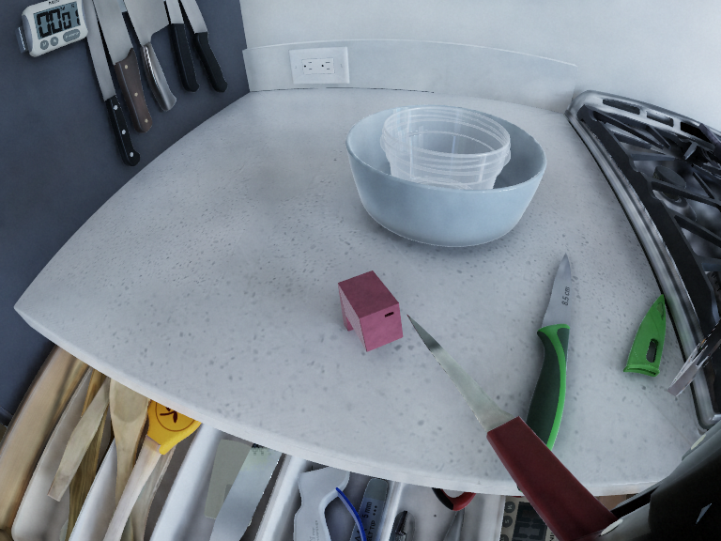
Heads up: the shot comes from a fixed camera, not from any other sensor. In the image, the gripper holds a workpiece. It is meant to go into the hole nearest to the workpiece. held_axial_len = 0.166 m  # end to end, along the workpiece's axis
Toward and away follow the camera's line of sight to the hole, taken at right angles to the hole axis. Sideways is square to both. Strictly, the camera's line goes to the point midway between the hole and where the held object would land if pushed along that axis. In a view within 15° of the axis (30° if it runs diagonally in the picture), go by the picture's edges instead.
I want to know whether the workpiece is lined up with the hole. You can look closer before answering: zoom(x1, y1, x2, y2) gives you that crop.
zoom(340, 270, 440, 370)
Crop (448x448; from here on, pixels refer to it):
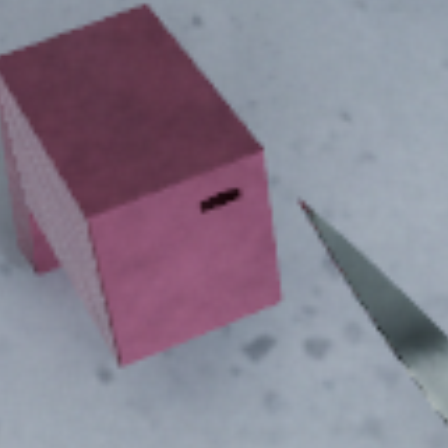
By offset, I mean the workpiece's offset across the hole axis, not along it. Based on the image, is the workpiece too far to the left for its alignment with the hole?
No
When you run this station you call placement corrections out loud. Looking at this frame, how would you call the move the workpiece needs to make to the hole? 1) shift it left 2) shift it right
1
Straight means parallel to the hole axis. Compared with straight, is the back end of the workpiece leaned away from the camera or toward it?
Toward the camera
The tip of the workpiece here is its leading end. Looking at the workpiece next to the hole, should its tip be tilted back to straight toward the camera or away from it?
Its tip should be tilted back toward the camera.
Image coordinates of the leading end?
(299, 200)
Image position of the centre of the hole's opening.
(220, 199)
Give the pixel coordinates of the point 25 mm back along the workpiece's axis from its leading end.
(404, 326)
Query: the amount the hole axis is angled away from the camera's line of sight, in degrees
45°
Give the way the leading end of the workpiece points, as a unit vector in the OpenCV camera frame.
[-0.32, -0.41, 0.85]
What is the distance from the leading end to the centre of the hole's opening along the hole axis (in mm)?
7.1 mm
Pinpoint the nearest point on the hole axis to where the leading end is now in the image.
(246, 234)
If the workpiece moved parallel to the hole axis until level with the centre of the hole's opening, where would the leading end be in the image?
(271, 166)
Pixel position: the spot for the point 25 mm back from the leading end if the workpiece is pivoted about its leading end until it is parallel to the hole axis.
(409, 338)
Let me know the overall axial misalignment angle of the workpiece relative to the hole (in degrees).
5°
